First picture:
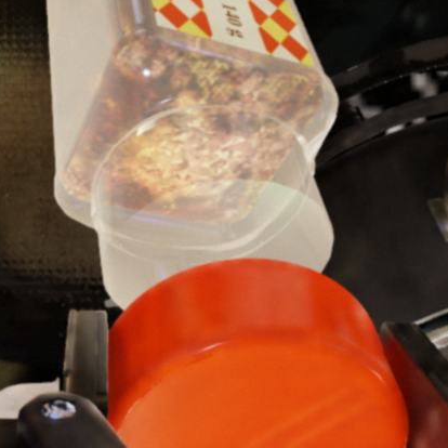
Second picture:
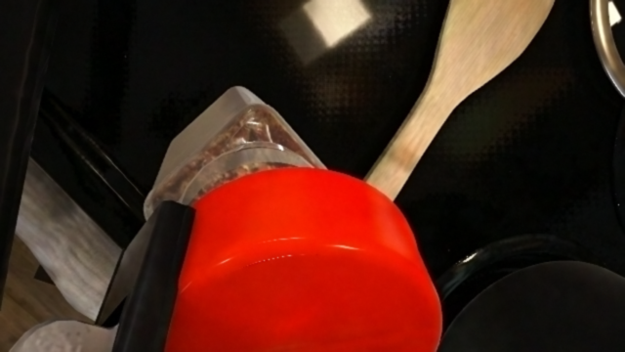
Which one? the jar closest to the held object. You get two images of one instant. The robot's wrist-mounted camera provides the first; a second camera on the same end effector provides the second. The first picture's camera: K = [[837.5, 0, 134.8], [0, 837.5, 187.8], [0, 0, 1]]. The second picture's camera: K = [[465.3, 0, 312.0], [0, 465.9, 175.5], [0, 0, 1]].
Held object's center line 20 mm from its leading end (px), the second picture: x=300, y=347
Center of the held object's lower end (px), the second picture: x=291, y=273
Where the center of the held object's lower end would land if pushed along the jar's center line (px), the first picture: x=215, y=277

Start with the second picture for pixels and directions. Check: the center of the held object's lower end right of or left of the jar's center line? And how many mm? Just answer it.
Right, 4 mm

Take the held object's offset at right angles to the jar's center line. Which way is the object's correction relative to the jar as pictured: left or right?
Left
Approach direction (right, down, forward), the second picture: [-0.21, -0.23, 0.95]
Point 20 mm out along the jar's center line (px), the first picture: x=236, y=339
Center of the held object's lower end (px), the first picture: x=238, y=376
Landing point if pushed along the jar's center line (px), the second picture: x=276, y=234
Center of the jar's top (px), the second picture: x=266, y=250
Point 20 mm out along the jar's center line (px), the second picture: x=276, y=283

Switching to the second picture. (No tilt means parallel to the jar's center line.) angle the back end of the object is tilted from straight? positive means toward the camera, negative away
-16°

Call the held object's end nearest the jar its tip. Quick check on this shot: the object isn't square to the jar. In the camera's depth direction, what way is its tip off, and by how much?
Toward the camera, 16°
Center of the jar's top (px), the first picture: x=218, y=262
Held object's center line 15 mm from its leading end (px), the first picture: x=249, y=430

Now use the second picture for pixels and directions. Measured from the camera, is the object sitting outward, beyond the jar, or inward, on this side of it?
Inward

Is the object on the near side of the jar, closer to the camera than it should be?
Yes

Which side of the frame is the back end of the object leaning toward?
Left

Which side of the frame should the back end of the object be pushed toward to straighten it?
Right
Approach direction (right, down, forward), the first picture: [-0.11, -0.71, 0.69]

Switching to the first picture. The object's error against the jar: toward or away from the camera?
Away

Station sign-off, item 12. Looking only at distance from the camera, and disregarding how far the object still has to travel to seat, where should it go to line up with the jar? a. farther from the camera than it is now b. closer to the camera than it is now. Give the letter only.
b
